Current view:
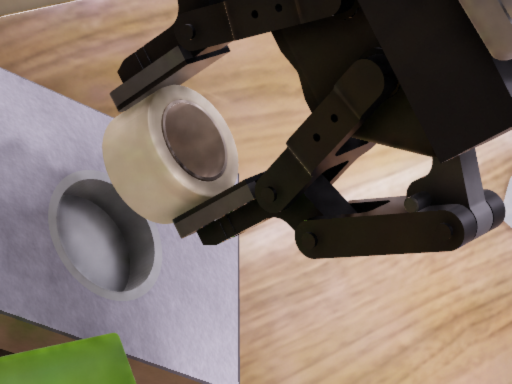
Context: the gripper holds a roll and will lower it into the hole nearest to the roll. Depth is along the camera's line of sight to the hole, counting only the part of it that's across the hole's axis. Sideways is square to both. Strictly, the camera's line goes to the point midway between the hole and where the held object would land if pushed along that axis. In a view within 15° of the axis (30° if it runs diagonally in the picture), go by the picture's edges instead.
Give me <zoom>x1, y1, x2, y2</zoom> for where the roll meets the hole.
<zoom>0, 80, 300, 380</zoom>
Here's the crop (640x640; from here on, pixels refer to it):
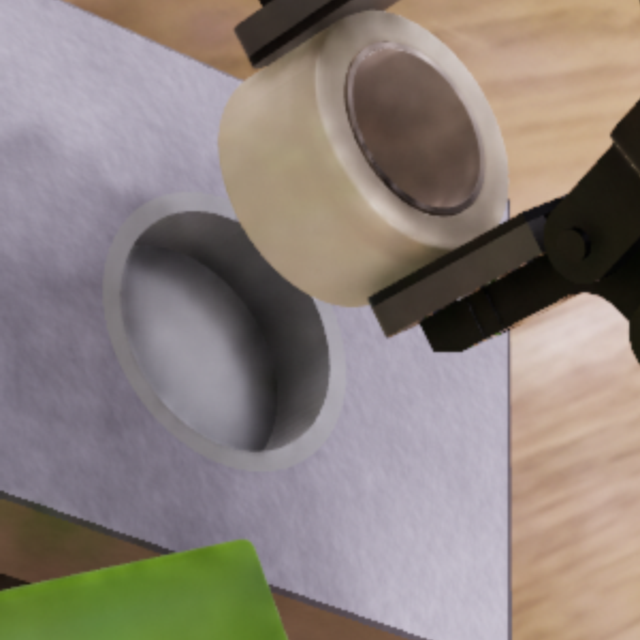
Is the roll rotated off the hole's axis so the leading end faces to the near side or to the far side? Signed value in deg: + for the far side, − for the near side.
-4
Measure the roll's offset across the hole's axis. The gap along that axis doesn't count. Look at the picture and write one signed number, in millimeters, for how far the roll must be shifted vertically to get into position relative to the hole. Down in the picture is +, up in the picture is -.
+11 mm
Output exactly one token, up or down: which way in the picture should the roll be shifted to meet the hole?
down
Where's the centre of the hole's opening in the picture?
(227, 330)
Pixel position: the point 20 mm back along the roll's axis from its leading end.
(403, 135)
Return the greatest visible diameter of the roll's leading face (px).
258 px
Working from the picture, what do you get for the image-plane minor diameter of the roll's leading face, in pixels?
161 px
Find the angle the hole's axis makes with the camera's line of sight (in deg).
45°
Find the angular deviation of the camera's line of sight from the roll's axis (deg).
51°
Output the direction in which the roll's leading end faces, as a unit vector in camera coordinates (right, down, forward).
[-0.71, 0.40, 0.58]
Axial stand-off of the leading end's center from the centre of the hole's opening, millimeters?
28 mm
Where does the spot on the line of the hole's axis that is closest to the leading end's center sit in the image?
(337, 260)
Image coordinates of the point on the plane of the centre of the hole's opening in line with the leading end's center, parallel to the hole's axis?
(205, 261)
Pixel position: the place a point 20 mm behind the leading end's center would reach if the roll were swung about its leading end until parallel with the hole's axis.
(396, 136)
